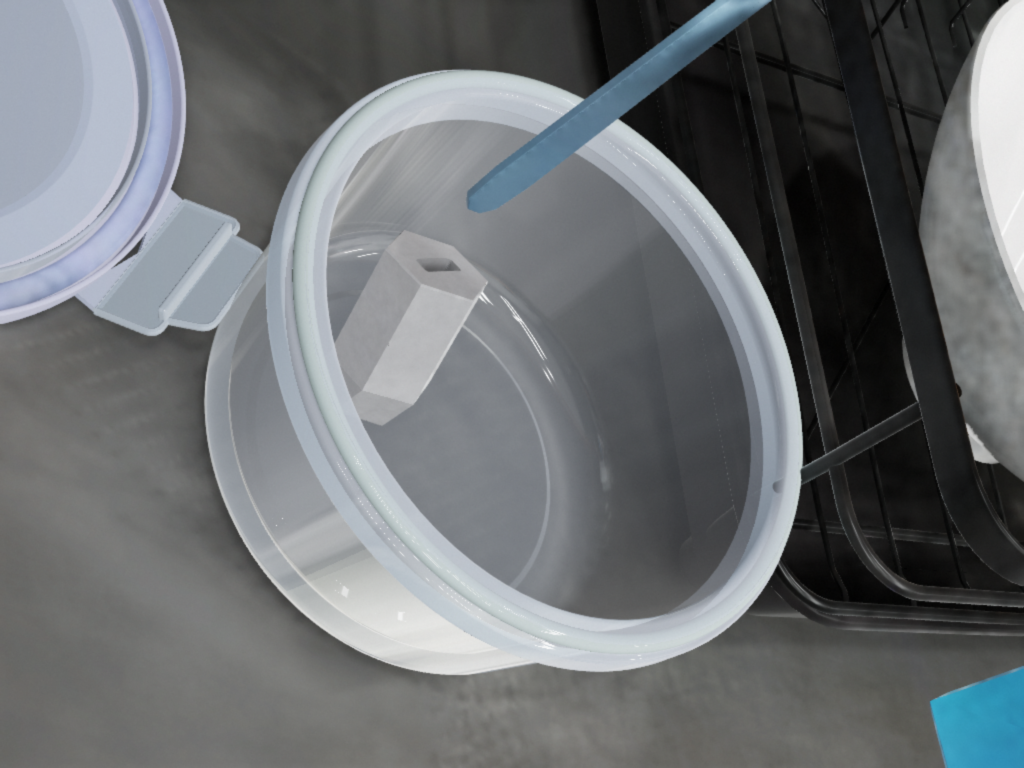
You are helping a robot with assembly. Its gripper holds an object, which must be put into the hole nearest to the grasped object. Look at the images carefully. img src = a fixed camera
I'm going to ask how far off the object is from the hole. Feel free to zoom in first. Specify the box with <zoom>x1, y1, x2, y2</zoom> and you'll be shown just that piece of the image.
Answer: <zoom>370, 50, 630, 310</zoom>
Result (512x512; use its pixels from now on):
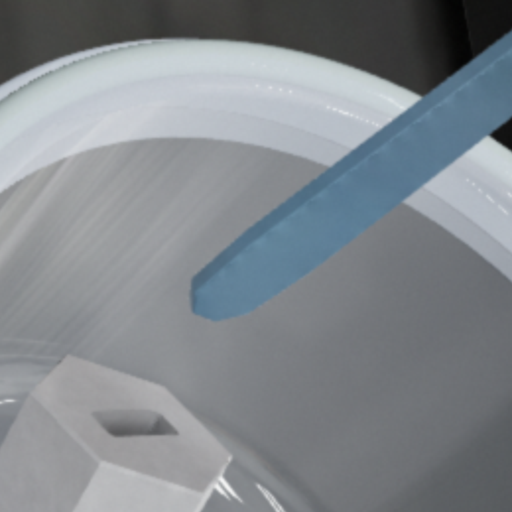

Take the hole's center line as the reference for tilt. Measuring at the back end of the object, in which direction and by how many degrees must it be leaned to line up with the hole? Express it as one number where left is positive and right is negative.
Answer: +19°

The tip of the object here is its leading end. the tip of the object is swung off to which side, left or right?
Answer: left

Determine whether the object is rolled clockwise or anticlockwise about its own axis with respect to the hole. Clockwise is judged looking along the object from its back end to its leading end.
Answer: Clockwise

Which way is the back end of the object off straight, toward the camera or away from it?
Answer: Toward the camera, by 7°.

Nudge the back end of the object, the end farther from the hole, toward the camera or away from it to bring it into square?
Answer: Away from it
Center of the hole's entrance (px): (134, 422)
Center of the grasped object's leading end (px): (200, 310)
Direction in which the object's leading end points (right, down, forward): [-0.70, 0.50, 0.51]
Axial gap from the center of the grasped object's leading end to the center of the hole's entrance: 17.3 mm
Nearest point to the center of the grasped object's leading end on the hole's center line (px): (197, 309)
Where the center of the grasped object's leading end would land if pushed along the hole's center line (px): (136, 423)
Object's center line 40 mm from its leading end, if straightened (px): (358, 29)
